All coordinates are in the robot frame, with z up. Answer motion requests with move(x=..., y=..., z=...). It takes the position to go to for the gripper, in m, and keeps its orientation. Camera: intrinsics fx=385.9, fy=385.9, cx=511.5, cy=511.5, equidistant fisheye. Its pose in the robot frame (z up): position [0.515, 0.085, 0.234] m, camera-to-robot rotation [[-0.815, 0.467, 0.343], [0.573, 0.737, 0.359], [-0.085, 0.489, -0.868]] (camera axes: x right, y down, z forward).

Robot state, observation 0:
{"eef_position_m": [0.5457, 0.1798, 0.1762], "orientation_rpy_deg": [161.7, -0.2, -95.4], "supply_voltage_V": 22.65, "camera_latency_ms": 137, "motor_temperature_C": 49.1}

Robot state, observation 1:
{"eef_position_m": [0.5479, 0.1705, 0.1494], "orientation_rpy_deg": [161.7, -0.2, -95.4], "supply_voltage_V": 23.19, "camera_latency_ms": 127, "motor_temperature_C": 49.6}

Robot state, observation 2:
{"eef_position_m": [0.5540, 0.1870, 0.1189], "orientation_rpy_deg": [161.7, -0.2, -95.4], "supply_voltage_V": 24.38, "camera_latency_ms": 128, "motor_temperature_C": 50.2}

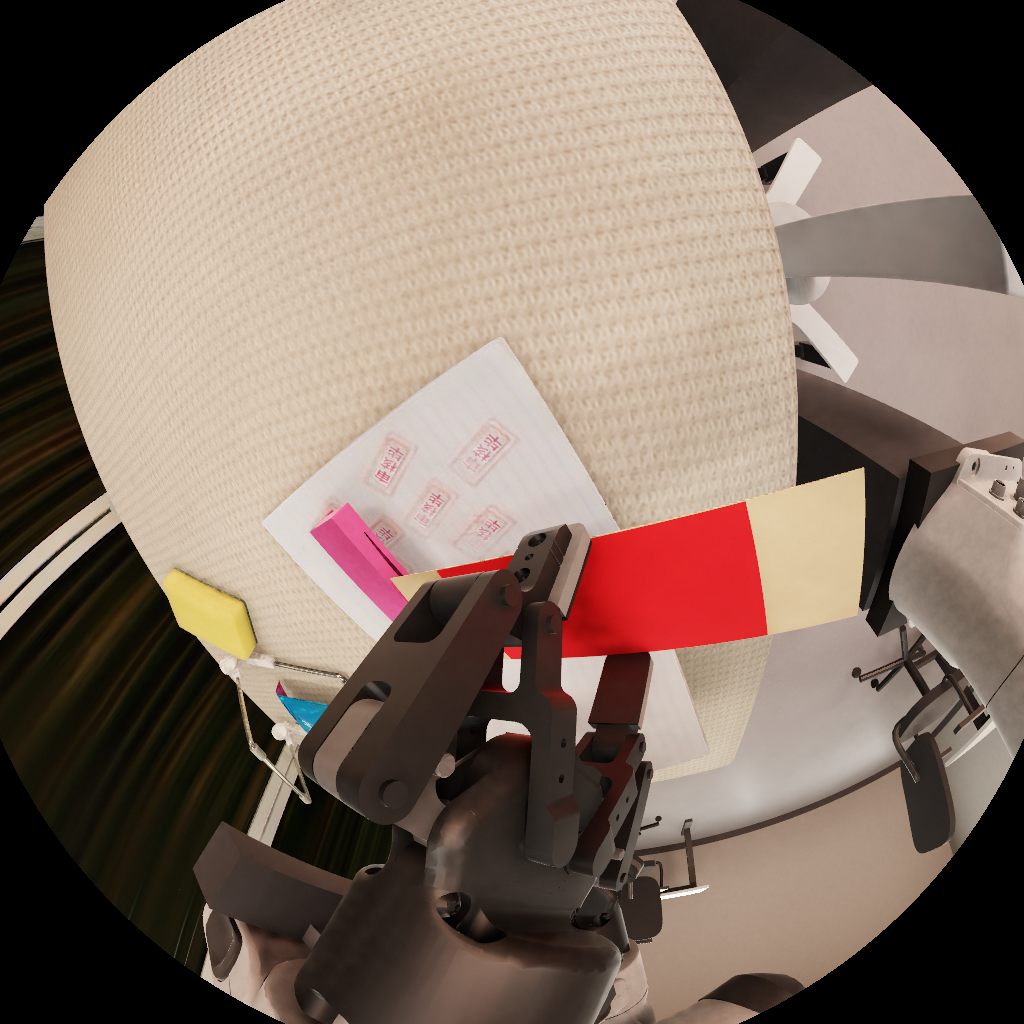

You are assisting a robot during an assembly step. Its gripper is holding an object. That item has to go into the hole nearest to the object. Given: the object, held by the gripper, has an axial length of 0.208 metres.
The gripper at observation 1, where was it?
[0.5479, 0.1705, 0.1494]
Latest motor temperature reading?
50.2 C
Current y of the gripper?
0.1870 m
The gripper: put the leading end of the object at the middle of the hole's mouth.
move(x=0.5568, y=0.1628, z=0.1037)
